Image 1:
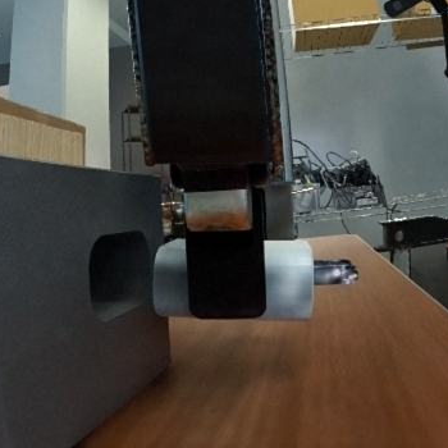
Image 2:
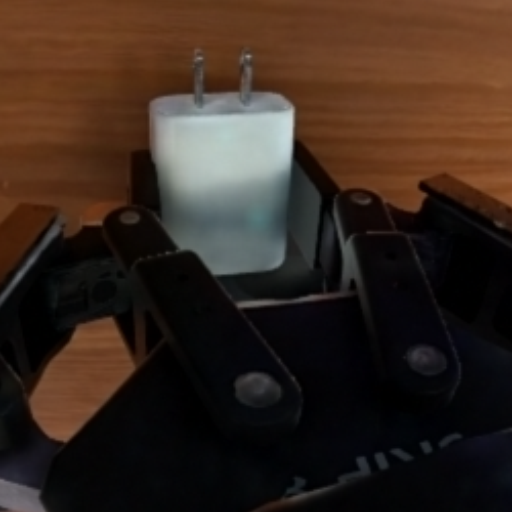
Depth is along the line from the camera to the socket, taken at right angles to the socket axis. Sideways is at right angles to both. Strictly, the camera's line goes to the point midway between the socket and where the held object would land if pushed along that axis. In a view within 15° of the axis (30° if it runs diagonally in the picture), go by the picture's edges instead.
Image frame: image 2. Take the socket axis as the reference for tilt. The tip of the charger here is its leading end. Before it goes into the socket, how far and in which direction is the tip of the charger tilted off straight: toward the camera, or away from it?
2° toward the camera
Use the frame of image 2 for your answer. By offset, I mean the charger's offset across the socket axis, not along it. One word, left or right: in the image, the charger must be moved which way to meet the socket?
right
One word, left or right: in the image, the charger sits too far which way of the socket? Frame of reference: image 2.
left
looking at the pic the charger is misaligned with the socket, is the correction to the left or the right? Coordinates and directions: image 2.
to the right
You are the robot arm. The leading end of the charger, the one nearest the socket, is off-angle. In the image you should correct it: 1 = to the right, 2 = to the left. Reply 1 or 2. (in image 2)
2
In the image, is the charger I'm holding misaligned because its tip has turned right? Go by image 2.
Yes
